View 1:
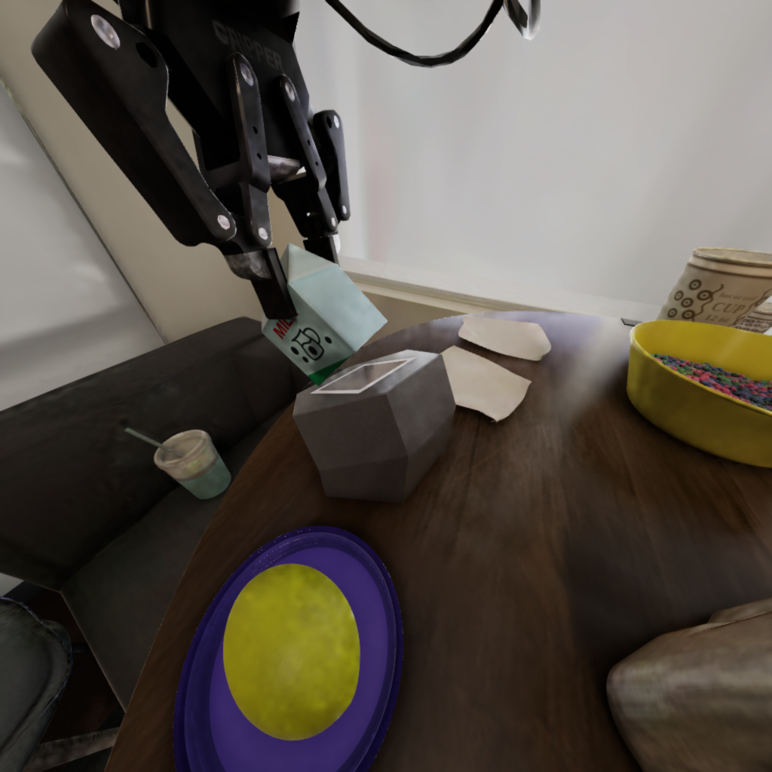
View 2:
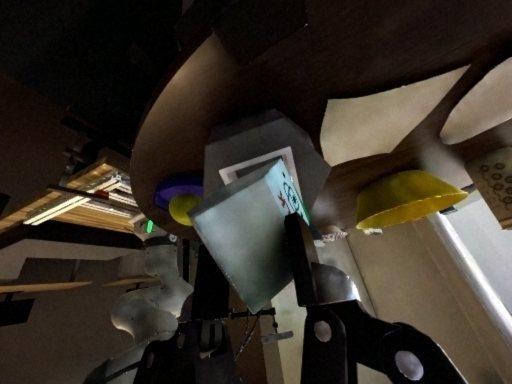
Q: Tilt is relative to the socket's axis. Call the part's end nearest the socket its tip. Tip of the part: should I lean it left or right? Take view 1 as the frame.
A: Left.
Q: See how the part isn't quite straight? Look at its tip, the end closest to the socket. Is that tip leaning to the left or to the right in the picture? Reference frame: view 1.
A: Right
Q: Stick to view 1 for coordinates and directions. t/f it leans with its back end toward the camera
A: false
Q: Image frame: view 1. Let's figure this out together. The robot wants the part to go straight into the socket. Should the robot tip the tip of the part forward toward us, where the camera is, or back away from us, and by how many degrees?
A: Back away from us, 6 degrees.
